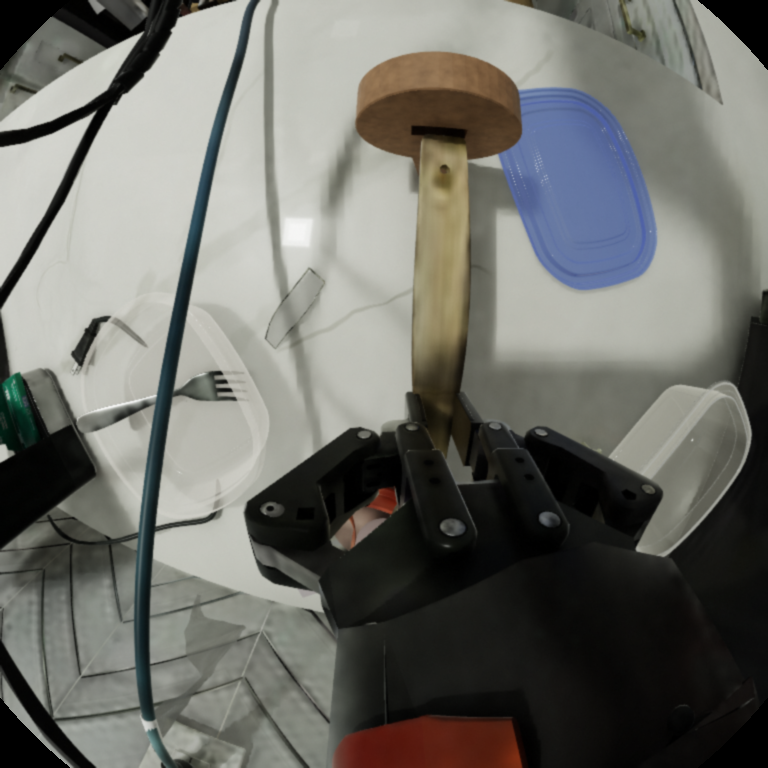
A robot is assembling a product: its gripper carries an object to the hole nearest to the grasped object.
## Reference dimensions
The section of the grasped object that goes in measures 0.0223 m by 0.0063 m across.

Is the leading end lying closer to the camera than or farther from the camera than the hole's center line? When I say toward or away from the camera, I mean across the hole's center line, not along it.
farther
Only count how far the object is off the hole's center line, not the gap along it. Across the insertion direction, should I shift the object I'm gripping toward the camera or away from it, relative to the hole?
I should shift it toward the camera.
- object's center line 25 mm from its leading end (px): (442, 181)
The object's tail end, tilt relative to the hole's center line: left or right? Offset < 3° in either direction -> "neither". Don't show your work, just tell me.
neither
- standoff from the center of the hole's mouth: 2 mm
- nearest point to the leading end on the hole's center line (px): (438, 135)
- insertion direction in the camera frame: [0.04, -0.96, -0.26]
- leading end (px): (443, 137)
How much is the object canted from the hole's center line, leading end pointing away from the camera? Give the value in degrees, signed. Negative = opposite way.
1
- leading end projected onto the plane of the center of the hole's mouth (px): (443, 133)
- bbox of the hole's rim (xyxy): [410, 125, 467, 138]
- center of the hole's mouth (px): (438, 131)
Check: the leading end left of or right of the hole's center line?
right
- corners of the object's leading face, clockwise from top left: (424, 132), (465, 137), (462, 142), (422, 137)
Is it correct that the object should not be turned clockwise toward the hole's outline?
Yes
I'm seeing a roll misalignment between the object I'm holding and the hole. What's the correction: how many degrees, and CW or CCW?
5° CCW
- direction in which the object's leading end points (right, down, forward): [0.06, -0.97, -0.25]
